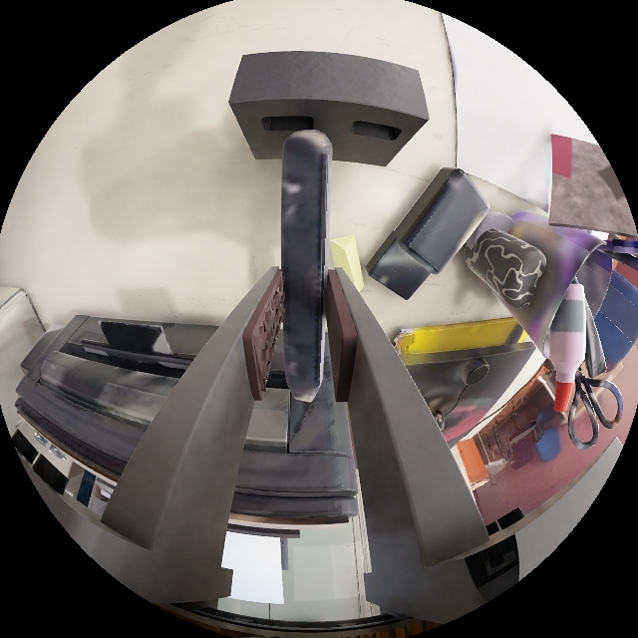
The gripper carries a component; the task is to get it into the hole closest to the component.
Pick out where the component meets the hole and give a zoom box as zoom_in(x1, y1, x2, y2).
zoom_in(230, 90, 420, 280)
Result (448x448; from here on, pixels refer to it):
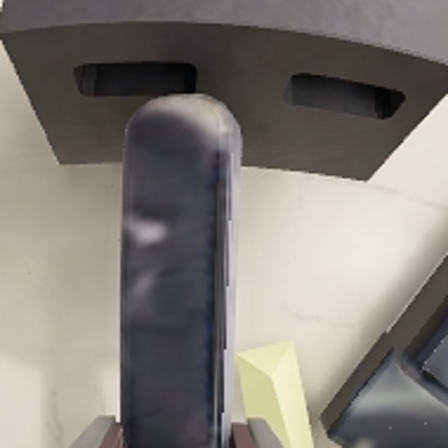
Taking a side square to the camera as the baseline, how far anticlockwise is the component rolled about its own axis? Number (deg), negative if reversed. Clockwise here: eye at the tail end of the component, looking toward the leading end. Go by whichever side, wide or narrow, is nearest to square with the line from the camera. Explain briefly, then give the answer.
Across its leading end, its midline runs from [149, 104] to [222, 98]
Square to the camera, that would run from [146, 100] to [222, 102]
So it's rolled about 17° anticlockwise
Answer: 17
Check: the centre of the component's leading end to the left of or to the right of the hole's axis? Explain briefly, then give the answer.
Leading end at [185, 100], hole at [136, 79]
Gap along the axis ≈ 3.0 mm
Pushed straight in, it lands at [185, 86]
Its miss has a component of 50.3 px to the right
Scale that way ≈ 6.22 px/mm
Offset = 50.3 / 6.22 = 8.1 mm
Answer: Right
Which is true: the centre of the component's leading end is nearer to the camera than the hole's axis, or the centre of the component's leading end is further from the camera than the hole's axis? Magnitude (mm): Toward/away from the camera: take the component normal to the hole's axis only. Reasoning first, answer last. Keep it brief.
Leading end at [185, 100], hole at [136, 79]
Gap along the axis ≈ 3.0 mm
Pushed straight in, it lands at [185, 86]
Its miss has a component of 5.3 px further from the camera
Scale that way ≈ 3.21 px/mm
Offset = 5.3 / 3.21 = 1.7 mm
Answer: 1.7 mm further
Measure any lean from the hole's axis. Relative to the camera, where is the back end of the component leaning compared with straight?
Away from the camera
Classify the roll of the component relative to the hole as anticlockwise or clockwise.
Anticlockwise
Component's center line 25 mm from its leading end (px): [179, 239]
